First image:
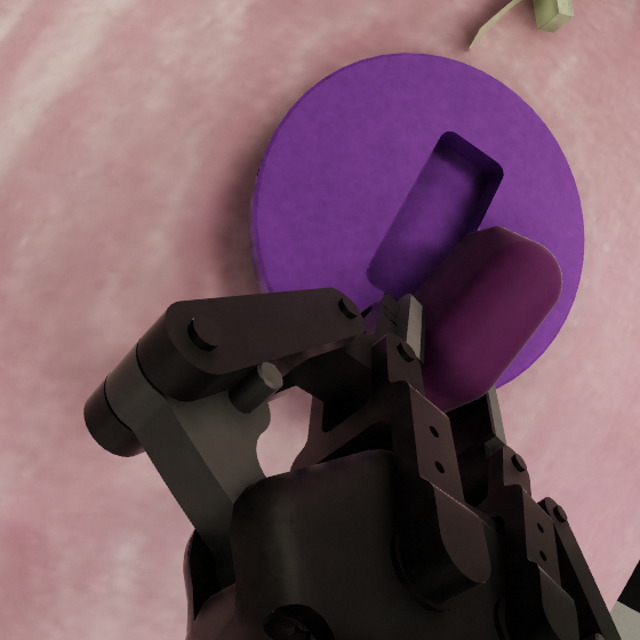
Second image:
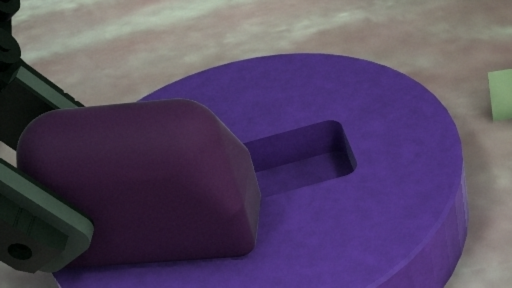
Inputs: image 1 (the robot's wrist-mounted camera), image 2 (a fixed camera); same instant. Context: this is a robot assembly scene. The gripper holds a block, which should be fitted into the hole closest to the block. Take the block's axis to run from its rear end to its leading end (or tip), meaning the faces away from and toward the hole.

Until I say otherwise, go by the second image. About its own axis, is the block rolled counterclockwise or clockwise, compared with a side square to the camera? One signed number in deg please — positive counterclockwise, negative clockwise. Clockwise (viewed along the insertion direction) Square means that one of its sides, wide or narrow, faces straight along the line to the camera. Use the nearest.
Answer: -24.6
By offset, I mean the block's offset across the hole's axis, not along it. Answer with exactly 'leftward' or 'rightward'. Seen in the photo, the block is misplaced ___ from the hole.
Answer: leftward
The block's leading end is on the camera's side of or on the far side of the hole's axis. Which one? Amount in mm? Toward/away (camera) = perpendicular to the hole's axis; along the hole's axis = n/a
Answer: Camera's side, 14 mm
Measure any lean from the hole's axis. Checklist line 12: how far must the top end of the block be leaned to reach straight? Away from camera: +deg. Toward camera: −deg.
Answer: 3.3°
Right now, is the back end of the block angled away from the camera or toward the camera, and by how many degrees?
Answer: Toward the camera, 3.3 degrees
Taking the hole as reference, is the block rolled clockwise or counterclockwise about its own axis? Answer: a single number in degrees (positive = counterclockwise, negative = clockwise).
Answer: -14.4
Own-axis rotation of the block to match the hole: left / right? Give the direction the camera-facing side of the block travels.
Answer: Right
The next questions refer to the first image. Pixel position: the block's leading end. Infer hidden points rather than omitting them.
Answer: (442, 318)
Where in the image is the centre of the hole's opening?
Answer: (439, 219)
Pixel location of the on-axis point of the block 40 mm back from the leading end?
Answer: (508, 318)
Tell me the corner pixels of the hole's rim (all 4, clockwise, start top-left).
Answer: (446, 126), (507, 169), (431, 320), (361, 278)
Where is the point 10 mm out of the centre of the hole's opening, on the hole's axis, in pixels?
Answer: (451, 214)
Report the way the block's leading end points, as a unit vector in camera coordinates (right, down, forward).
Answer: [-0.41, 0.05, 0.91]
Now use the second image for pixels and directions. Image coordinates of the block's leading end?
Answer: (150, 228)
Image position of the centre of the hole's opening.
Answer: (246, 171)
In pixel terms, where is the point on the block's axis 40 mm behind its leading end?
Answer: (110, 123)
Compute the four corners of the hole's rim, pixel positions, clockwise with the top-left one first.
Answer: (140, 171), (338, 116), (360, 171), (145, 230)
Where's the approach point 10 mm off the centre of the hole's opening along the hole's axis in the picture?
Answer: (238, 146)
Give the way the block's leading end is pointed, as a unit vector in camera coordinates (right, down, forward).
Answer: [0.19, 0.74, 0.64]
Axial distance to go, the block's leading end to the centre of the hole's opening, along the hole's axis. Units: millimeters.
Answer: 2 mm
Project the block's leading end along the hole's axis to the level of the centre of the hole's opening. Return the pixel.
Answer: (153, 234)
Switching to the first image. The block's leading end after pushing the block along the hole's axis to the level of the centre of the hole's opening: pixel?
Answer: (440, 319)
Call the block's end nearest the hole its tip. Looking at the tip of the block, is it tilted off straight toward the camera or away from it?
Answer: Toward
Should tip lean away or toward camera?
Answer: away
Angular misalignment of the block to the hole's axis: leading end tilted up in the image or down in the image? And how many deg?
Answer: Up, 1.4°
